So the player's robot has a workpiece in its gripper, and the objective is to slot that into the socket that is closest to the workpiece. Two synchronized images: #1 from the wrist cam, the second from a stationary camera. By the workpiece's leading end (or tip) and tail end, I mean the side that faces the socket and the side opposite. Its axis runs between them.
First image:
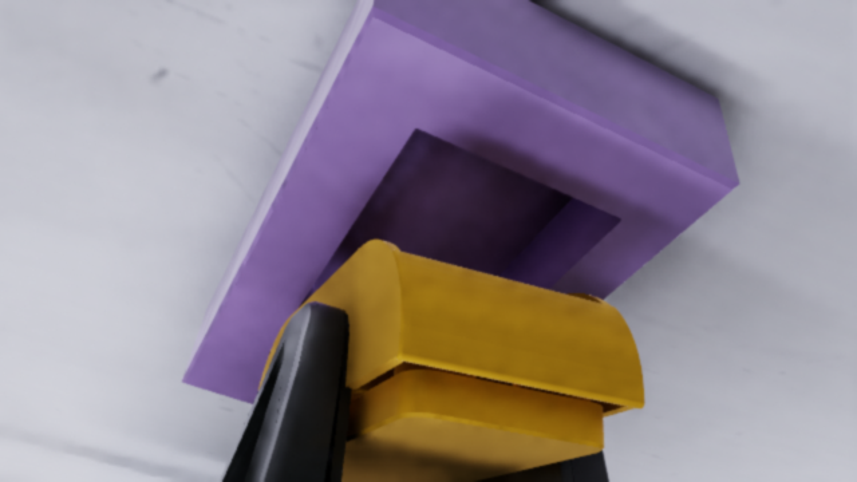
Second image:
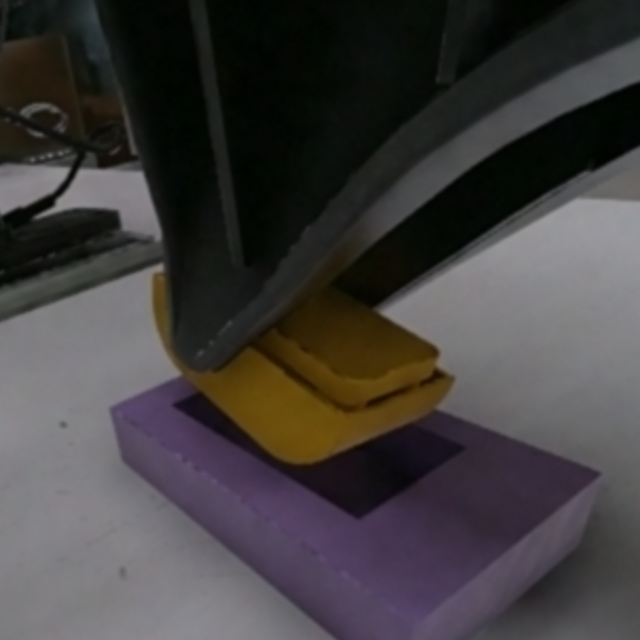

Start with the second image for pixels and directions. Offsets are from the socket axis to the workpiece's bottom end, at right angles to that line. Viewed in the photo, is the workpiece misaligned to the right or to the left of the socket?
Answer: Left
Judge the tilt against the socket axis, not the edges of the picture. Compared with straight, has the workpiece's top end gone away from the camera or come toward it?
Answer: Toward
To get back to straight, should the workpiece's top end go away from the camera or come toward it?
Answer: Away
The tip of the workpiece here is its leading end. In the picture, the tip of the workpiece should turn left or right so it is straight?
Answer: right
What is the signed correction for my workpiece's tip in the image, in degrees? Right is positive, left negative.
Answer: 15°
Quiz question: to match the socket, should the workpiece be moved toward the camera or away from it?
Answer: Toward it
